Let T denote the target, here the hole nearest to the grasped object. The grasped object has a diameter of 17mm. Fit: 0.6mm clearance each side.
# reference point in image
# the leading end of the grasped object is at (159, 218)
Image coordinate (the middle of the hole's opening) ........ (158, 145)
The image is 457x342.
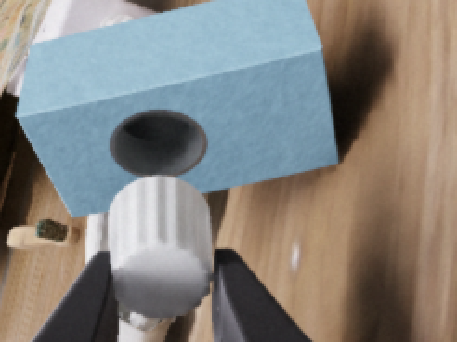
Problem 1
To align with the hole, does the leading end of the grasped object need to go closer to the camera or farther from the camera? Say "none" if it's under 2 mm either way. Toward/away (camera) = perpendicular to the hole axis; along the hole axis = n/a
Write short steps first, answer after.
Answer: Leading end at (159, 218), hole at (158, 145)
Gap along the axis ≈ 27.4 mm
Pushed straight in, it lands at (156, 110)
Its miss has a component of 35.2 px closer to the camera
Scale that way ≈ 3.61 px/mm
Offset = 35.2 / 3.61 = 9.8 mm
Final answer: farther

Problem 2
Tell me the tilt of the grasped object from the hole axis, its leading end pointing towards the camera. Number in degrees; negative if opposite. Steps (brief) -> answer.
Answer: If it were straight, the grasped object would be seen about 50° from end-on
It's seen about 33° from end-on
Its back end leans 50 - 33 = 17° closer to the camera, so its leading end points farther from the camera
Final answer: -17

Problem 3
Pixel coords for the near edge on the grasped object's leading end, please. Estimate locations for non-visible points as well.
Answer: (157, 174)

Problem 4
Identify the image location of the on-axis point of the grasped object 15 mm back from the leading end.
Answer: (161, 272)

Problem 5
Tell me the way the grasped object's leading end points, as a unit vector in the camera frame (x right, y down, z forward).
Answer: [-0.03, -0.29, 0.96]
